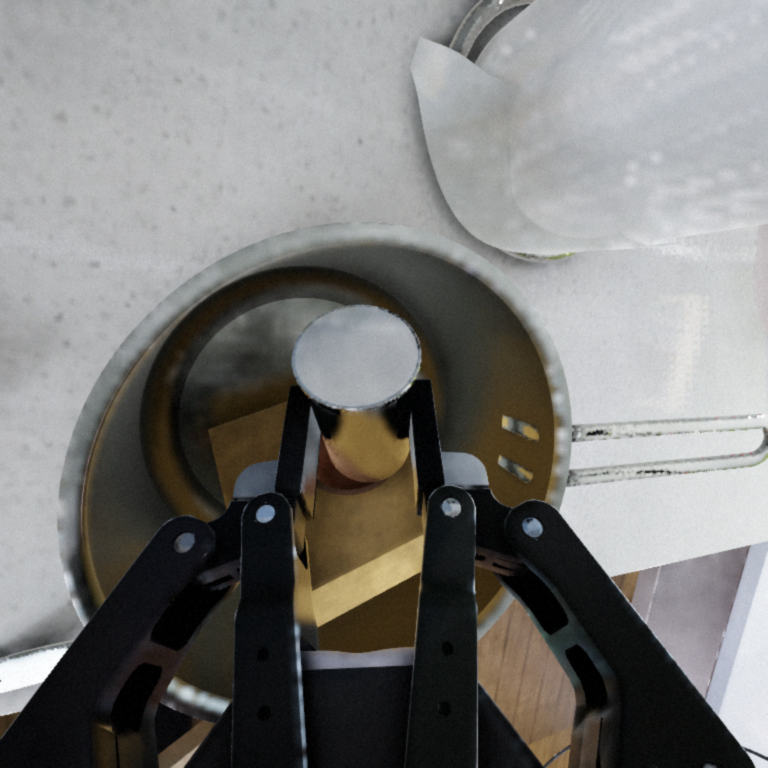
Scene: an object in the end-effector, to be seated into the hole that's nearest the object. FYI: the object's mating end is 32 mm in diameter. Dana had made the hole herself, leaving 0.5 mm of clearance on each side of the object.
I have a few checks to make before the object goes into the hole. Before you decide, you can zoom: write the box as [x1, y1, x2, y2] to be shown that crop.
[220, 220, 560, 560]
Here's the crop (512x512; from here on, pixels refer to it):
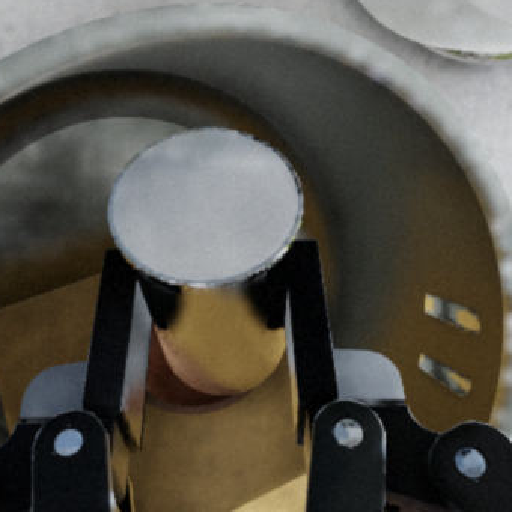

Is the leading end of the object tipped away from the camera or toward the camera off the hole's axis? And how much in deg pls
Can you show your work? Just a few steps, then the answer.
If it were straight, the object would be seen about 42° from end-on
It's seen about 24° from end-on
Its back end leans 42 - 24 = 18° toward the camera, so its leading end points away from the camera
Answer: away, 18 degrees

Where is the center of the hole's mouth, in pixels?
(198, 353)

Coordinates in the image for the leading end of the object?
(224, 336)

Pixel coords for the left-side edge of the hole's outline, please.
(135, 363)

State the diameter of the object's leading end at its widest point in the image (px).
123 px

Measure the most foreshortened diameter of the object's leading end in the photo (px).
113 px

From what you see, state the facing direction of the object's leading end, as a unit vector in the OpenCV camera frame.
[0.03, 0.53, 0.85]

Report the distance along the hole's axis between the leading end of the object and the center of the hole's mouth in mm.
5.0 mm

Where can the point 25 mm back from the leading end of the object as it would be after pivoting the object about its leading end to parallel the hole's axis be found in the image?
(216, 265)

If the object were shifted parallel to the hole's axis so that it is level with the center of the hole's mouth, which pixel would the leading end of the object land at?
(225, 349)
